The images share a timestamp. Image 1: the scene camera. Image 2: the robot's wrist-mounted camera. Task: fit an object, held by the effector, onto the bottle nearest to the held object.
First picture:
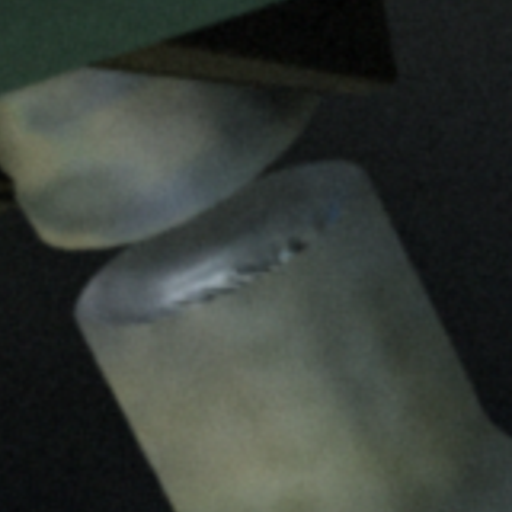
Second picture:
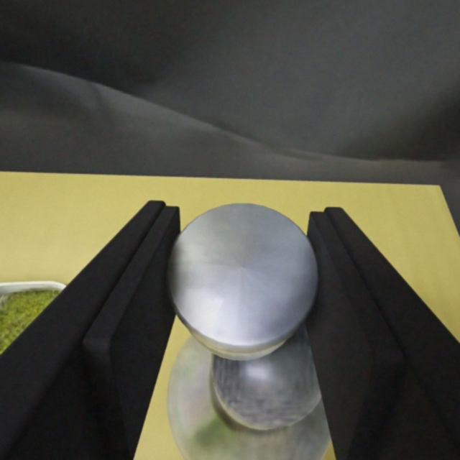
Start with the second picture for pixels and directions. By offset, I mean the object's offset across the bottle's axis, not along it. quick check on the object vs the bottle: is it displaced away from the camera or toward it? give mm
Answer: away from the camera, 11.2 mm
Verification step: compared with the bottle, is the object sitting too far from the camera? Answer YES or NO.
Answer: YES
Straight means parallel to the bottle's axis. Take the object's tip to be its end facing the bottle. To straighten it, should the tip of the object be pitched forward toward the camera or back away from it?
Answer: The tip should be pitched forward toward the camera.
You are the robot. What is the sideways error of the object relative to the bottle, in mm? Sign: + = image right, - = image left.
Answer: -10.4 mm
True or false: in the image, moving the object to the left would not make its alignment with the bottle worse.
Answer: False
